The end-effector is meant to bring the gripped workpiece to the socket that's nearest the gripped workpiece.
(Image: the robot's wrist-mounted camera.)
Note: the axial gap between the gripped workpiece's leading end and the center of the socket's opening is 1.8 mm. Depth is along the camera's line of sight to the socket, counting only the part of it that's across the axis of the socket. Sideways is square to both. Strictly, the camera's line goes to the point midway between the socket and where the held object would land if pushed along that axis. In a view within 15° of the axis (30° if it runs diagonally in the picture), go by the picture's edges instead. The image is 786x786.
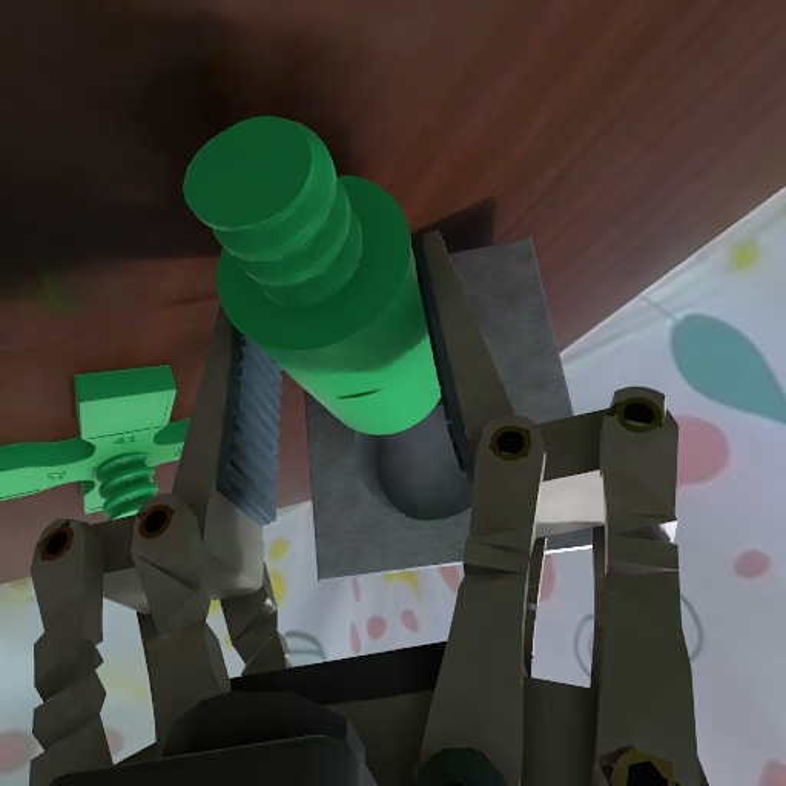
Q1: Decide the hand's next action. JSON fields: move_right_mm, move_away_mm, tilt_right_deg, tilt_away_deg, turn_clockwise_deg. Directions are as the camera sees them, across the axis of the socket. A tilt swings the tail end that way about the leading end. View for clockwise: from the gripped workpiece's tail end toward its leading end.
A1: {"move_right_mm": 1.0, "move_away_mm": -27.2, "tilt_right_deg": 1, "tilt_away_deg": -3, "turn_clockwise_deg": 0}
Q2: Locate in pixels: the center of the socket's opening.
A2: (426,442)
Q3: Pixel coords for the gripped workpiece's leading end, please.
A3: (383,372)
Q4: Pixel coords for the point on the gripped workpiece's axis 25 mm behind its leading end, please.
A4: (363,340)
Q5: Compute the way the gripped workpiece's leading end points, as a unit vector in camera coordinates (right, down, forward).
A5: [0.21, 0.32, 0.92]
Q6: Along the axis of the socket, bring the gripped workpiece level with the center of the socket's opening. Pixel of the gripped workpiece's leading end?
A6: (384,374)
